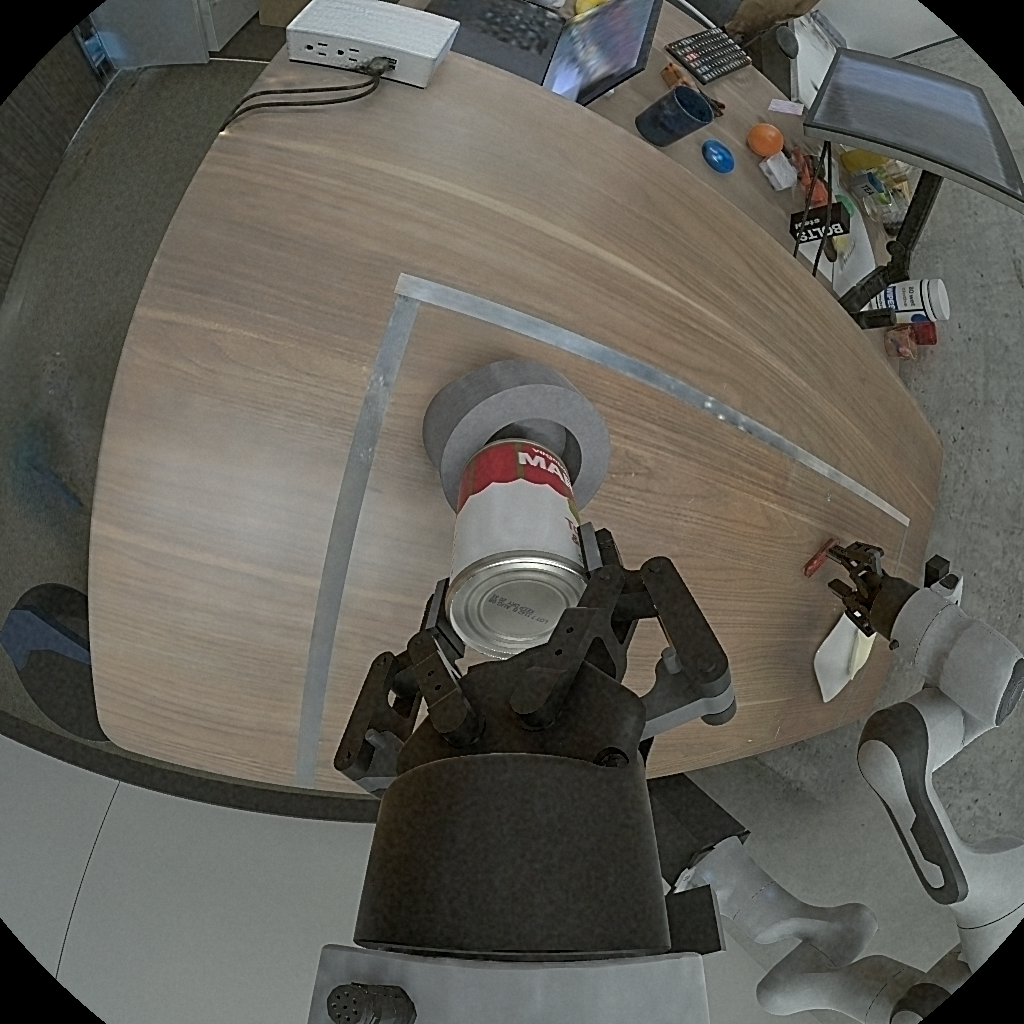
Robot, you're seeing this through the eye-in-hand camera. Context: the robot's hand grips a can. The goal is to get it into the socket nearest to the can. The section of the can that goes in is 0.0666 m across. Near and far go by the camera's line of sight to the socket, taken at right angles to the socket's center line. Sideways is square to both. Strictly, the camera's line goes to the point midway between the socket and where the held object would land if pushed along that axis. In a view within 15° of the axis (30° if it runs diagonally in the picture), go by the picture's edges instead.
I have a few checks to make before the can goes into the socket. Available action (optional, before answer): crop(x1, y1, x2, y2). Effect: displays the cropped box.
crop(350, 340, 650, 640)
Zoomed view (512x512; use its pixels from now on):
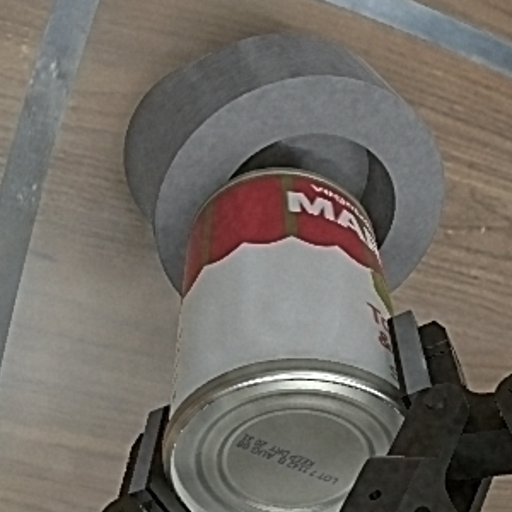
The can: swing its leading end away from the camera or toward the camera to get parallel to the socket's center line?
Toward
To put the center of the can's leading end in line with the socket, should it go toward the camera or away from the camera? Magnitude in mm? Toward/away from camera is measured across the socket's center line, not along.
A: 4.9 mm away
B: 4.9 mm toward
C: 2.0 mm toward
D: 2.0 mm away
C
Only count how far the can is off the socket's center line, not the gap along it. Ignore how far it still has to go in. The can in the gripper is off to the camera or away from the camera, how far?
Away from the camera, 2.0 mm.
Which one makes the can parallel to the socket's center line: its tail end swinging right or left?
Right
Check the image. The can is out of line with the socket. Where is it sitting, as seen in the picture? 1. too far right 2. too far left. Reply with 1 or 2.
2
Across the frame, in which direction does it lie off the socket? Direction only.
left
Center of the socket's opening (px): (306, 218)
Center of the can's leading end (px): (280, 250)
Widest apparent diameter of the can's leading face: 187 px
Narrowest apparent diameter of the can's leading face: 158 px
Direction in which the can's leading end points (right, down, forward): [-0.03, -0.58, 0.81]
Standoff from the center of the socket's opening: 7.8 mm
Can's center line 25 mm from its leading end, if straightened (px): (299, 292)
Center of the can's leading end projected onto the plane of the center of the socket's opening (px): (275, 239)
